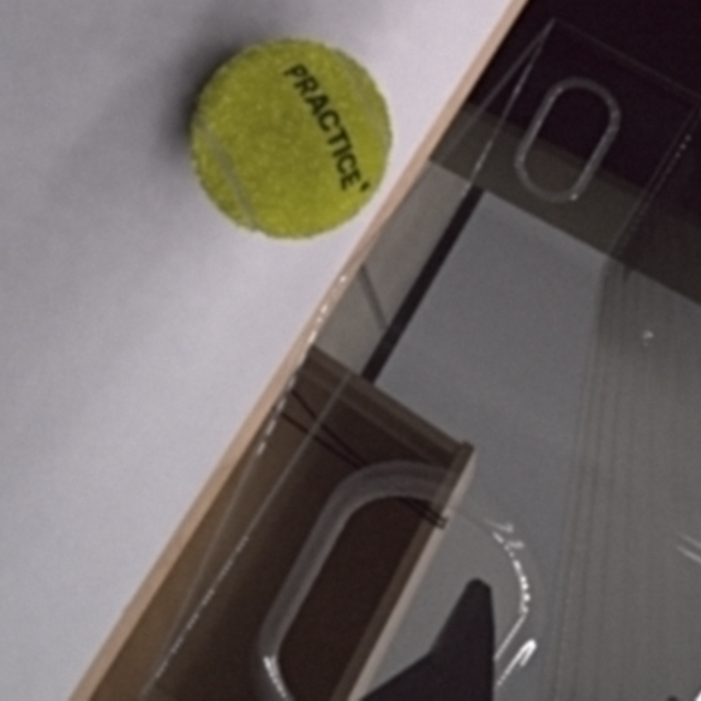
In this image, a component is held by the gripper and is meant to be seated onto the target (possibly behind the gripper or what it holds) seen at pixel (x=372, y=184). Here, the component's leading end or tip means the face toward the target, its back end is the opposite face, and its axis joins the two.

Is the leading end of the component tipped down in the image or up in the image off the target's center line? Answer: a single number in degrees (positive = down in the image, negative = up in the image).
-1

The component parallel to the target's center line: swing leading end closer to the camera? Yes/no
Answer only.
No

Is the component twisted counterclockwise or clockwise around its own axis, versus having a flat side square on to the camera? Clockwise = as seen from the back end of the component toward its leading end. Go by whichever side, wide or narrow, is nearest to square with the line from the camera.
Counterclockwise
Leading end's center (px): [434, 213]
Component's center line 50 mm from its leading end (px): [583, 298]
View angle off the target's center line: 73 degrees
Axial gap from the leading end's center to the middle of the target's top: 23 mm
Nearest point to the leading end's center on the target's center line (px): [433, 218]
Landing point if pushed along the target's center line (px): [372, 178]
